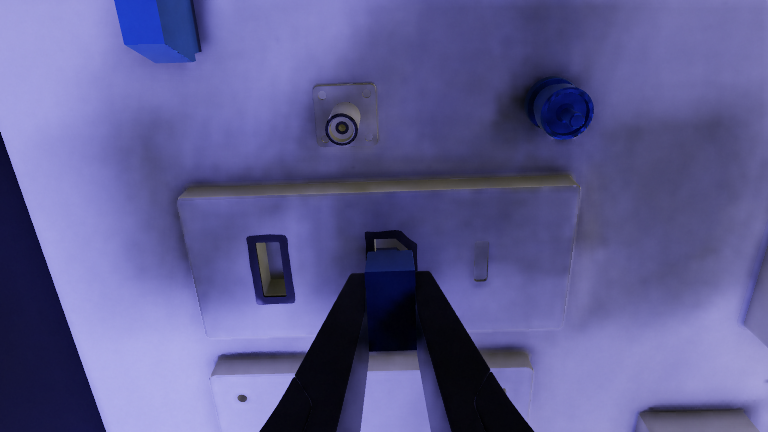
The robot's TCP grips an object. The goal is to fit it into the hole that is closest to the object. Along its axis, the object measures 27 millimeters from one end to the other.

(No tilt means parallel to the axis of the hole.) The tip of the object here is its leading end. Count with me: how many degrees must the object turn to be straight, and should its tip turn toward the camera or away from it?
11 degrees, toward the camera.

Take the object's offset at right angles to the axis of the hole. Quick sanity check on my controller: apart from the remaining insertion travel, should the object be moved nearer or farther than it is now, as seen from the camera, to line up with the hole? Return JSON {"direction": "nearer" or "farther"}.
{"direction": "farther"}
